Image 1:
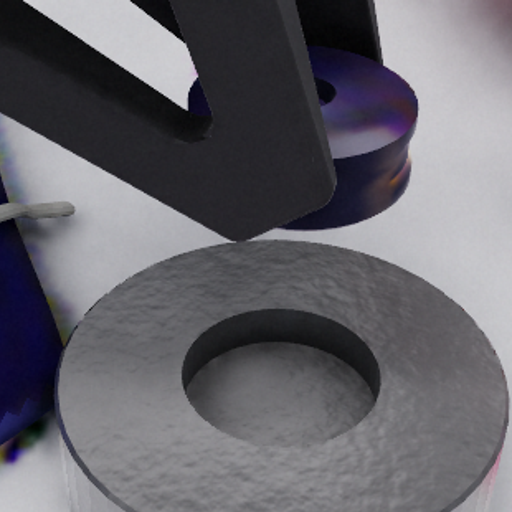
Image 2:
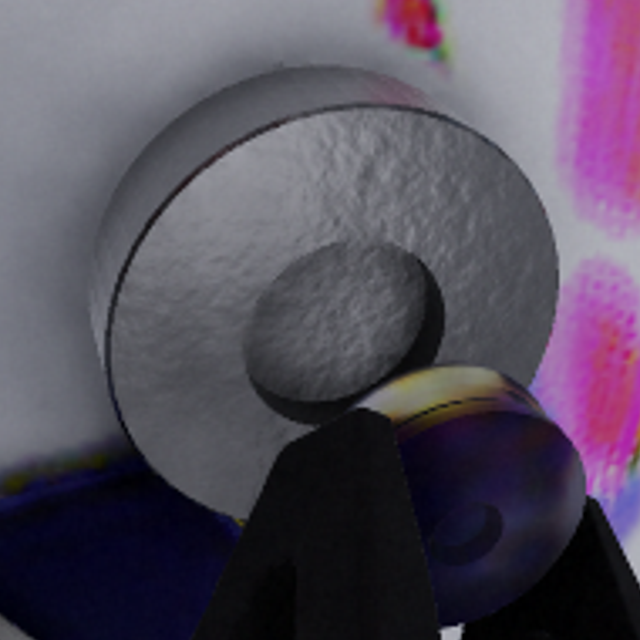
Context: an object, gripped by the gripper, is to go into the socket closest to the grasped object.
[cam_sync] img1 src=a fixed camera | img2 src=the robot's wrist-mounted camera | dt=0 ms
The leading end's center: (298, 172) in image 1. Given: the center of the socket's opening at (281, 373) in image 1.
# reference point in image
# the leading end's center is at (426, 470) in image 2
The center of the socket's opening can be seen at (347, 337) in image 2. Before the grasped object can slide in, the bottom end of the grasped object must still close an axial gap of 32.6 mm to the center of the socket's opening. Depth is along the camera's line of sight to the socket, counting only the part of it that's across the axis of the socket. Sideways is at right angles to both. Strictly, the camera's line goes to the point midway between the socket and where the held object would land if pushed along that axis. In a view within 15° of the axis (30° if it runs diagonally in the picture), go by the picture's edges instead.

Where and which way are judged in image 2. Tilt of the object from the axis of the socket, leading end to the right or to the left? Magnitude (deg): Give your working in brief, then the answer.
Leading end at (426, 470)
10 mm back along its center line: (461, 526)
If it were straight, that would be at (463, 526)
The difference has a component of 1.7 px to the left
At about 9.99 px/mm, that's 1.7 / 9.99 = 0.2 mm
Its tail end leans asin(0.2 / 10) = 1° that way, so its leading end points to the right
Answer: right, 1°

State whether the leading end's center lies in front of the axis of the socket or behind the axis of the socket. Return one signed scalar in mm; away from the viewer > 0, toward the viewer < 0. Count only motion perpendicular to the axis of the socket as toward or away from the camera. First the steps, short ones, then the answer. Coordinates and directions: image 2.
Image 2: leading end at (426, 470), socket at (347, 337)
Image 1: leading end at (298, 172), socket at (281, 373)
Let g be the gap along the axis, d the offset away from image 2's camera, and s the offset to the right in image 2
s ≈ -0.8 mm
In image 2 it looks 16.6 mm out along the axis: 0.57 g + 0.82 d = 16.6
In image 1 it looks 25.3 mm out along the axis: 0.72 g - 0.52 d - 0.45 s = 25.3
Solving: g = 32.8 mm, d = -2.6 mm
Answer: -2.6

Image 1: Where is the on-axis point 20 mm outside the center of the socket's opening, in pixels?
(286, 262)

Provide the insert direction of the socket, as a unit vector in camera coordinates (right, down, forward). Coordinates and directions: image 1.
[-0.01, 0.77, 0.64]

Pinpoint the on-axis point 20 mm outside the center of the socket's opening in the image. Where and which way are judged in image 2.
(401, 418)

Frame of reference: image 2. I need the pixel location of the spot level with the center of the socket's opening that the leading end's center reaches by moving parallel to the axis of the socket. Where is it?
(333, 327)

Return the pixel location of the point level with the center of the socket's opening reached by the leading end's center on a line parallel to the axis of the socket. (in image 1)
(288, 361)

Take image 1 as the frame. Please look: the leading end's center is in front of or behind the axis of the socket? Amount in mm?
behind, 2.5 mm

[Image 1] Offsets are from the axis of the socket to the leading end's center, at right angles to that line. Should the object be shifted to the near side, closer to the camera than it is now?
Yes
